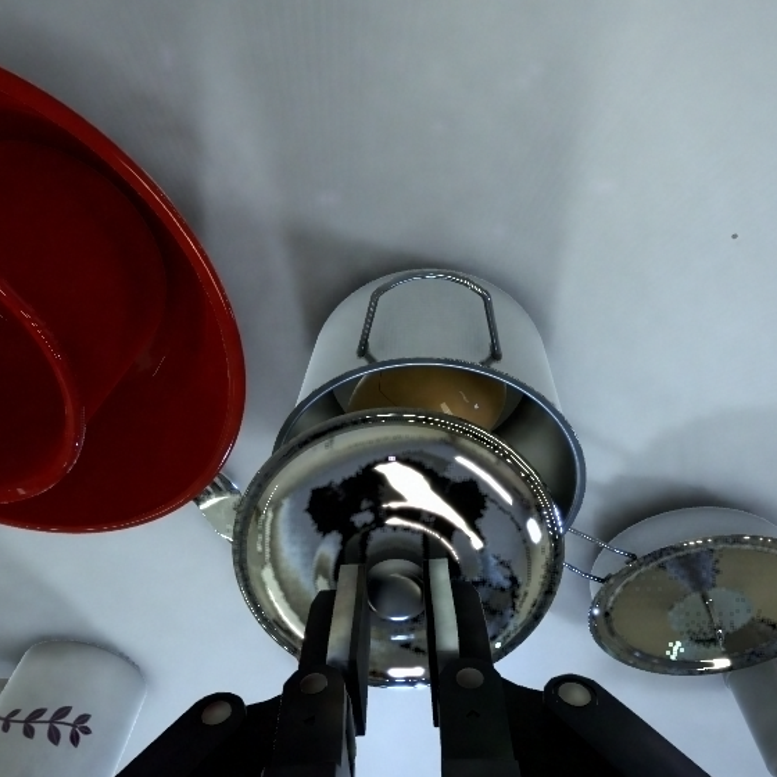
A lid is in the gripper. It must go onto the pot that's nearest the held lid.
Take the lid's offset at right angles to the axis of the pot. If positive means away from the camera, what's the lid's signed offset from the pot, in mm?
+8.3 mm
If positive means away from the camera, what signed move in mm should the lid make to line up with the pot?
-8.3 mm
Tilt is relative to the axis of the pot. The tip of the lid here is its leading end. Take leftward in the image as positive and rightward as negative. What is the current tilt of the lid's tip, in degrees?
3°
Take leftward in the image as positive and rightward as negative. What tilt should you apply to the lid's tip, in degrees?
-3°
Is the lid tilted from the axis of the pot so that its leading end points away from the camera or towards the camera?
away
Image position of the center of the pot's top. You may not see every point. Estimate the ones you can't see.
(424,491)
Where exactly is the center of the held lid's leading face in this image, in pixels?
(396,561)
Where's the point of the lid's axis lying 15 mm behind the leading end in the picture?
(396,595)
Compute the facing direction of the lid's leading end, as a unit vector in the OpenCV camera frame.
[0.04, -0.36, 0.93]
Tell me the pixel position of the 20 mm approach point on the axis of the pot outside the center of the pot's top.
(423,540)
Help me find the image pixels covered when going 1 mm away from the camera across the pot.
2.4
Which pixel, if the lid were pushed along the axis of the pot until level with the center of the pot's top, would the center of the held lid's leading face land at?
(400,508)
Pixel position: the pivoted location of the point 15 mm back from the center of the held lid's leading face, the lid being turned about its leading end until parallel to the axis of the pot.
(393,605)
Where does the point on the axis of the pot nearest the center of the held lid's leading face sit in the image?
(422,543)
